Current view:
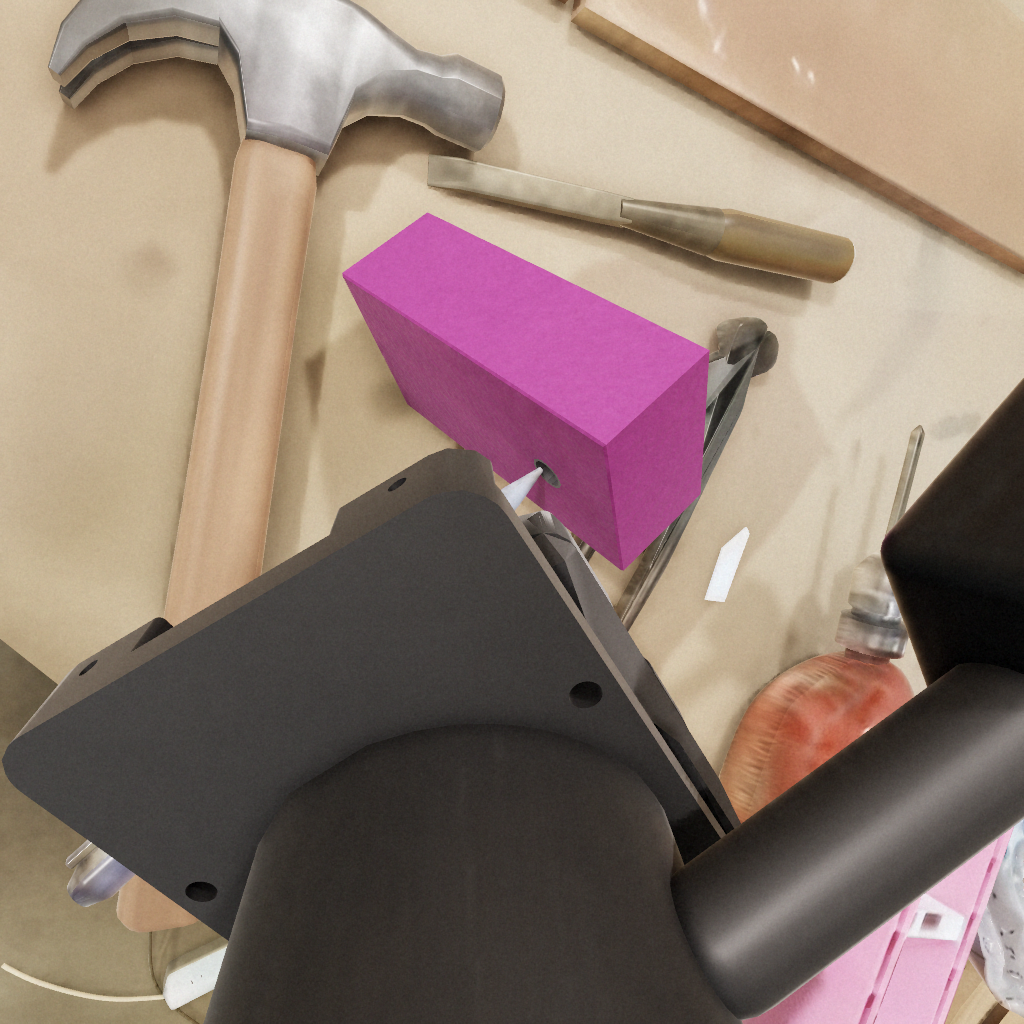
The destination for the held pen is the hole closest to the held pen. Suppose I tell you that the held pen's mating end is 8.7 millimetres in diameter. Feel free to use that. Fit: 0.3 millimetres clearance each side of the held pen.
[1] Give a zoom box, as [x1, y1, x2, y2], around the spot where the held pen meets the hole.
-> [470, 420, 570, 520]
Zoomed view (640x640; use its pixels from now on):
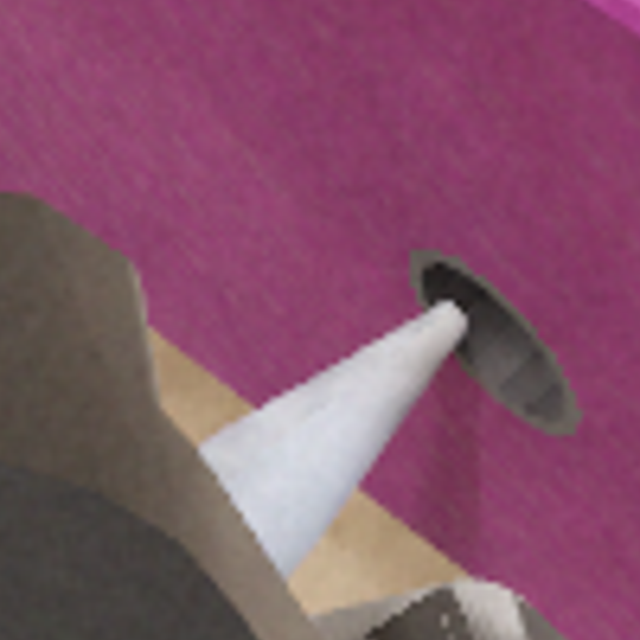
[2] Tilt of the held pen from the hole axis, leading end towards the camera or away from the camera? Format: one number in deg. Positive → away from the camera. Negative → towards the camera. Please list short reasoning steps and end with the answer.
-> If it were straight, the held pen would be seen about 71° from end-on
It's seen about 64° from end-on
Its back end leans 71 - 64 = 7° towards the camera, so its leading end points away from the camera
=> 7
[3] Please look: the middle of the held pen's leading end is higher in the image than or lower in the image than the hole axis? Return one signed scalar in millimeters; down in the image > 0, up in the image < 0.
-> -2.1
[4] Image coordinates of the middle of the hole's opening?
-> x=492, y=342
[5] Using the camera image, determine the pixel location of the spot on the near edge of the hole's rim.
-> x=518, y=320
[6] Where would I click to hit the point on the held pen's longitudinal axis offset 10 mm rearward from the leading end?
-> x=308, y=450
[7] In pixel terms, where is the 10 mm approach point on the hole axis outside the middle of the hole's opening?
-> x=338, y=481
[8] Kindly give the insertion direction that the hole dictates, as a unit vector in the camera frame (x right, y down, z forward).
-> [0.72, -0.65, 0.24]
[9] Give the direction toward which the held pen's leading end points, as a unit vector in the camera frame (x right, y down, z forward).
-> [0.68, -0.64, 0.36]
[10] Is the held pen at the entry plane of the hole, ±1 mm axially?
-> Yes
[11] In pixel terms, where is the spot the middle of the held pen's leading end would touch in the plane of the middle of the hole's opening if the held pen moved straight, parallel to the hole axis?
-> x=460, y=310
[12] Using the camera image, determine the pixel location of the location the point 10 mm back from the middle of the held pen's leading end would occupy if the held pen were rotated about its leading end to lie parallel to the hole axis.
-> x=300, y=454
